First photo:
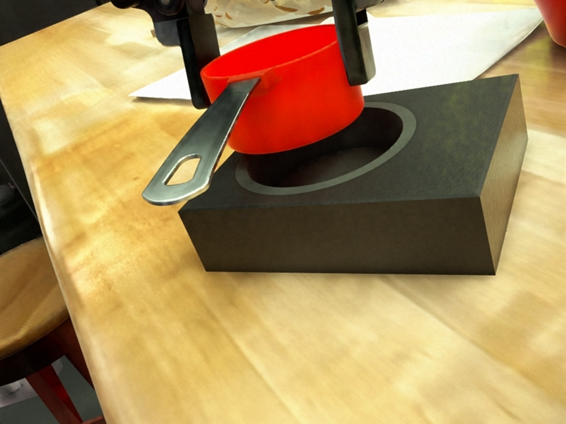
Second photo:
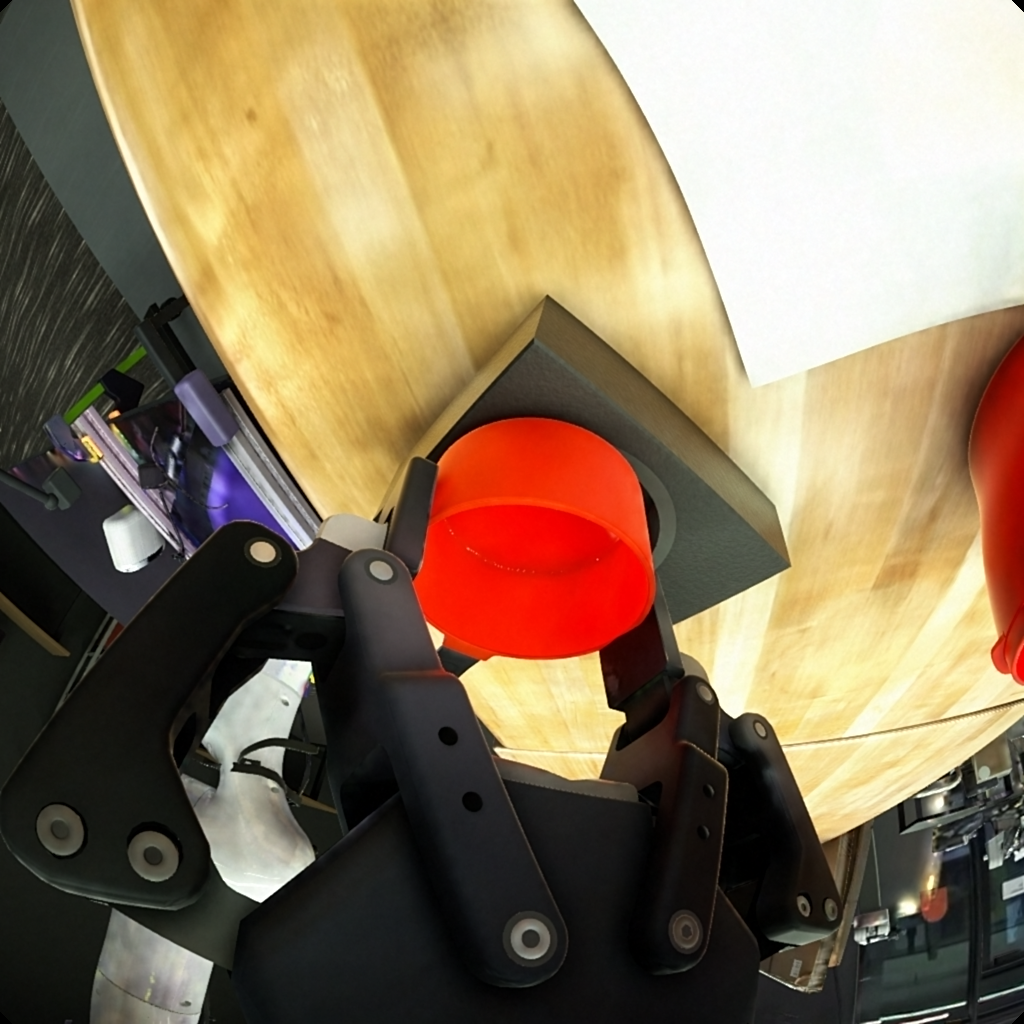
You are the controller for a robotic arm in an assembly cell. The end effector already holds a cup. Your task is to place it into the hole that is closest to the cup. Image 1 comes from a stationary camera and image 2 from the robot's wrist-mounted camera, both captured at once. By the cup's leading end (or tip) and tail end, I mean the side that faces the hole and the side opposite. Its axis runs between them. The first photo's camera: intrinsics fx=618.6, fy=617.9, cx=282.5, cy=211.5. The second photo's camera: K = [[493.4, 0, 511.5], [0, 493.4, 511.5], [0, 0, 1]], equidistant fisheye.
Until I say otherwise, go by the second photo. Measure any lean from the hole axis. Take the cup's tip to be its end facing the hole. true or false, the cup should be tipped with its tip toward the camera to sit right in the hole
true
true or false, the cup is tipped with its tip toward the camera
false
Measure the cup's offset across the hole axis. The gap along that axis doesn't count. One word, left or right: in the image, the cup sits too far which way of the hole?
left
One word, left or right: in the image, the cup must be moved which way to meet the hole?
right
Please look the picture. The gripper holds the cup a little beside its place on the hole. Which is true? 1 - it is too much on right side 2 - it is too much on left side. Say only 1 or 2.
2
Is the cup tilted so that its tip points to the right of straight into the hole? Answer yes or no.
no
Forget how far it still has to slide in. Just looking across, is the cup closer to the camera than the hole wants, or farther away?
closer
